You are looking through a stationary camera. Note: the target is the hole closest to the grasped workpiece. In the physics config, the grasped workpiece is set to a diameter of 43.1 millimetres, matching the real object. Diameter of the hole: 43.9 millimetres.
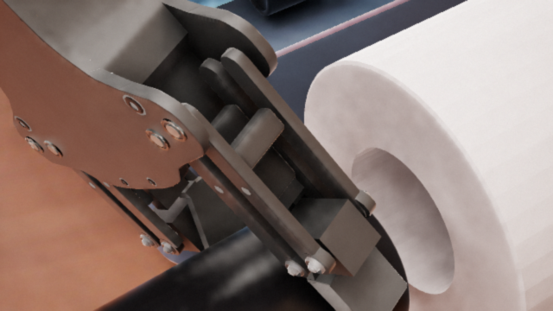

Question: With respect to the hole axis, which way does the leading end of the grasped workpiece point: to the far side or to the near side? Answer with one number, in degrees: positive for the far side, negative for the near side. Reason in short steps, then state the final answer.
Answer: If it were straight, the grasped workpiece would be seen about 67° from end-on
It's seen about 60° from end-on
Its back end leans 67 - 60 = 7° to the near side, so its leading end points to the far side
=> +7
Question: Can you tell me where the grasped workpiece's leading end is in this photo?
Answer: [353, 260]
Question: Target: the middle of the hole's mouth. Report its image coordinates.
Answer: [400, 221]
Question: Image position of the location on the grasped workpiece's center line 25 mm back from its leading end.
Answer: [278, 303]
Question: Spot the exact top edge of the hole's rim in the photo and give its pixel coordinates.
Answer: [359, 151]
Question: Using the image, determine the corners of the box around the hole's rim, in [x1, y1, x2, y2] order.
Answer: [351, 147, 454, 294]
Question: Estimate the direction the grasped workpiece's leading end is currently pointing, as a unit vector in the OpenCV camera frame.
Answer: [0.79, -0.38, 0.49]
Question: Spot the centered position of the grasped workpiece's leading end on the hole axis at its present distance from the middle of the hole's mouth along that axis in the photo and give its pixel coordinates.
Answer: [348, 250]
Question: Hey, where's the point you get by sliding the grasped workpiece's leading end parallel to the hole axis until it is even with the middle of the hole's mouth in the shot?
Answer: [405, 230]
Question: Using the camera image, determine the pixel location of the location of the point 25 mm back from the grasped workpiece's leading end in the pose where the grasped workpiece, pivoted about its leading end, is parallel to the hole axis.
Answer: [274, 304]
